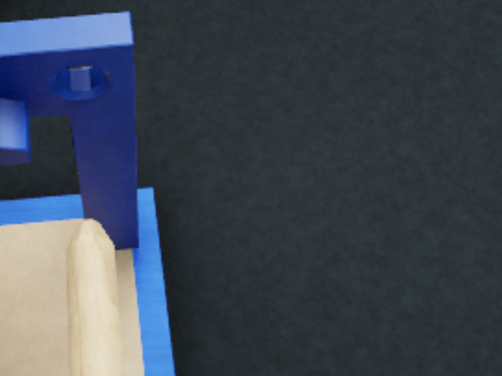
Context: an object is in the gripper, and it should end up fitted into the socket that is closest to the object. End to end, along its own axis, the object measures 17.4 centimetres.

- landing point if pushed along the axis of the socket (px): [77, 65]
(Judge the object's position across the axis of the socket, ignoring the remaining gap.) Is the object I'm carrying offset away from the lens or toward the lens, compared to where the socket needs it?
It's offset toward the lens.
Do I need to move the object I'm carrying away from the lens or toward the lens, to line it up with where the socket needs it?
I need to move it away from the lens.
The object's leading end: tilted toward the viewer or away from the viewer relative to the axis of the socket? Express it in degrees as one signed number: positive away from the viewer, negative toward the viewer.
15
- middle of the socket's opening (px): [79, 82]
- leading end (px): [89, 224]
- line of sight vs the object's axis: 51°
